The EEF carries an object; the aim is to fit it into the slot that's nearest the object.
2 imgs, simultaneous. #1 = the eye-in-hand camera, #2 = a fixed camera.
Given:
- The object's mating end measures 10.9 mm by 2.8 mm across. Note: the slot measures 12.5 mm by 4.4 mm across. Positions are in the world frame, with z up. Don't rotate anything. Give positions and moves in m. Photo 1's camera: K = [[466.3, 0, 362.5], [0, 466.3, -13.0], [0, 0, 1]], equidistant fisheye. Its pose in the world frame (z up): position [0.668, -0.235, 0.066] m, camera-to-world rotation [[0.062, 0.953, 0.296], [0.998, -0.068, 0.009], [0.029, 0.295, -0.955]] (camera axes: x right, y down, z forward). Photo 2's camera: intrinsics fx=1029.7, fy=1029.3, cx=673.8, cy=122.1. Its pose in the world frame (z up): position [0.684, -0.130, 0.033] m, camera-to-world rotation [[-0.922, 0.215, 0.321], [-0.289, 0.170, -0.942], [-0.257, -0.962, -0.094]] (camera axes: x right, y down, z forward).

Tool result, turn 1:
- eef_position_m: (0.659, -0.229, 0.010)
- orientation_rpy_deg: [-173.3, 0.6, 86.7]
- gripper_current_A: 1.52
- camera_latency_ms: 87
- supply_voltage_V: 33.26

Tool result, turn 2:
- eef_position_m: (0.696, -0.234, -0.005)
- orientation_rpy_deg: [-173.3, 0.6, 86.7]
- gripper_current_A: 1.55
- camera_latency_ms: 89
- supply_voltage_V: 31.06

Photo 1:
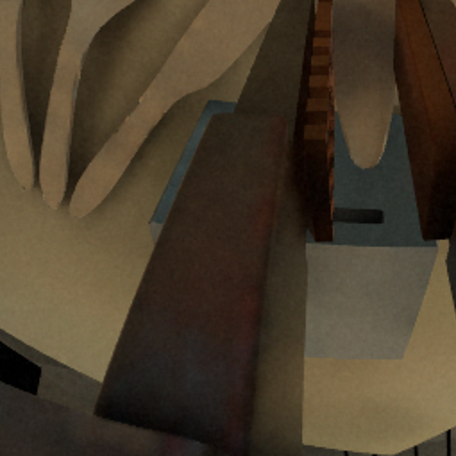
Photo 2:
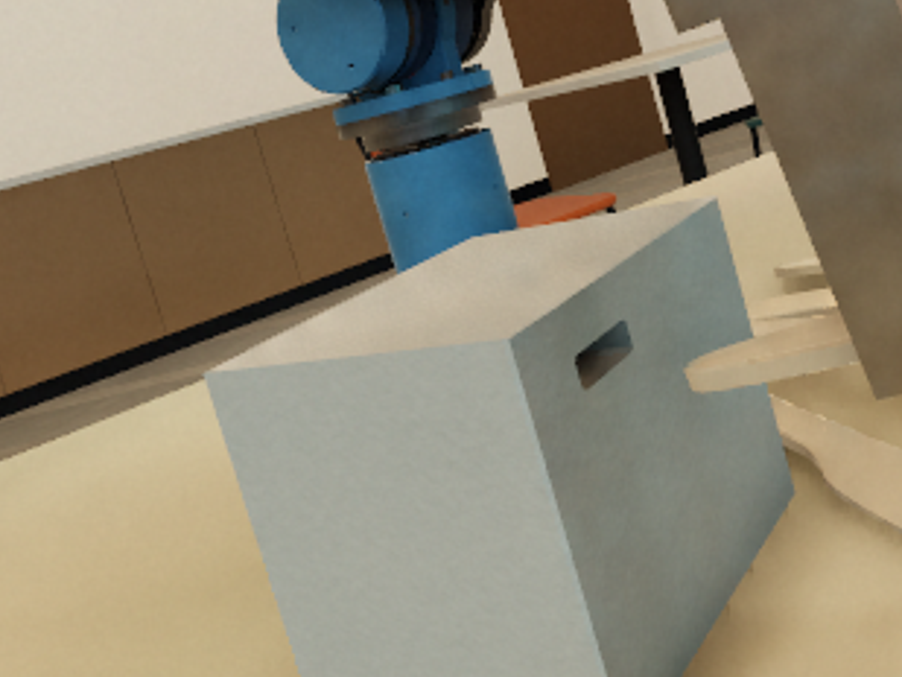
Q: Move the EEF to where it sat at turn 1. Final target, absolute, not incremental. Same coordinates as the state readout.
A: (0.659, -0.229, 0.010)
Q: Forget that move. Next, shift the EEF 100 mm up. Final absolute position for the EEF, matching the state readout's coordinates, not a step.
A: (0.696, -0.234, 0.095)
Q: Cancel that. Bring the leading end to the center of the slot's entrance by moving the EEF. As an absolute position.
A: (0.707, -0.237, -0.002)
